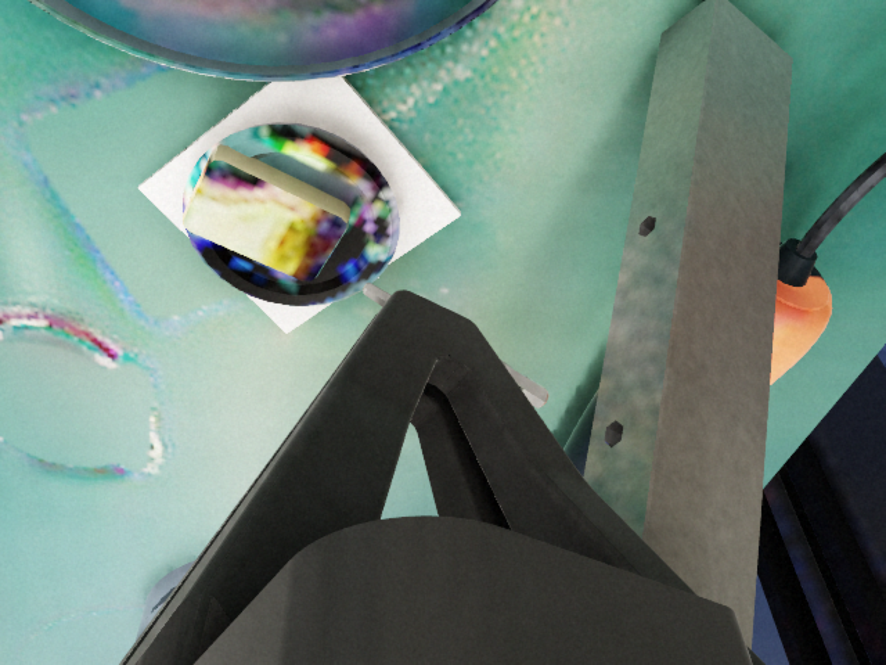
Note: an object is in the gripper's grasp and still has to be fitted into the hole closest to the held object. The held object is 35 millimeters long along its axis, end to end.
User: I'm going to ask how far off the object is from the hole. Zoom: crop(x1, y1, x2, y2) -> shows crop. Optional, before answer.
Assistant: crop(500, 330, 660, 490)
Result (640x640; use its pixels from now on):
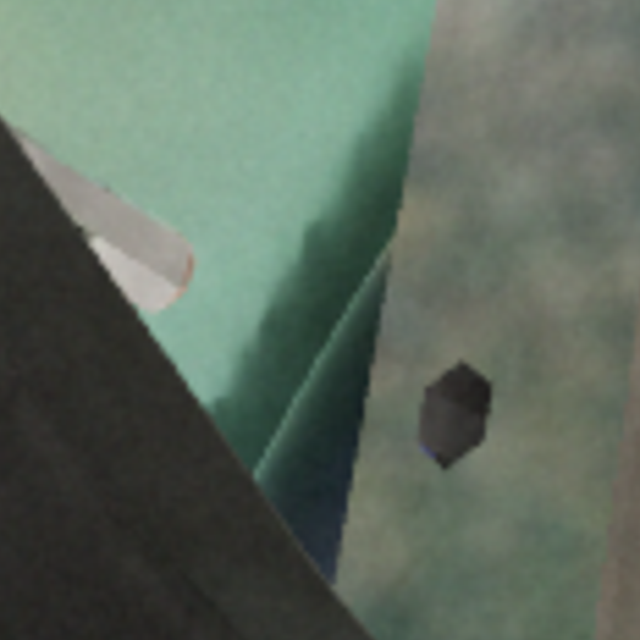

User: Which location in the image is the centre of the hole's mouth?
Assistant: (453, 414)

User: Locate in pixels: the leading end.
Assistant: (178, 279)

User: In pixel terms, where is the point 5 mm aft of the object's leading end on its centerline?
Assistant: (83, 219)

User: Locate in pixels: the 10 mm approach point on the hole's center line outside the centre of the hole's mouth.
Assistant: (276, 323)

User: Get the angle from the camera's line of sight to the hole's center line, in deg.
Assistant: 52

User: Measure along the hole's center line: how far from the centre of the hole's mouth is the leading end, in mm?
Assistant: 14 mm

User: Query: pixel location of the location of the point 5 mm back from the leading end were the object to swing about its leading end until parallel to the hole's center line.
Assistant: (84, 231)

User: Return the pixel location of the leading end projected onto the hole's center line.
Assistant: (209, 288)

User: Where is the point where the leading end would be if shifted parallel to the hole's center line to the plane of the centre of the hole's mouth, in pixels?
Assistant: (419, 403)

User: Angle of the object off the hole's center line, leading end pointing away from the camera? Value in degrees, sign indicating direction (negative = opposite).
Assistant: -7

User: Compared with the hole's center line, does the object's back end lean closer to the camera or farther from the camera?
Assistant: farther

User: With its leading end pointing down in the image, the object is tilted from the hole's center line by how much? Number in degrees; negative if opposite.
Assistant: 4

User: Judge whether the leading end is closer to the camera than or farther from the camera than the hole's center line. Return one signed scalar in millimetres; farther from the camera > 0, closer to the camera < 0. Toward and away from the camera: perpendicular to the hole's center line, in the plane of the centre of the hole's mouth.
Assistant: 2

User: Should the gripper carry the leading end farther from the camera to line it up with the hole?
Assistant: no
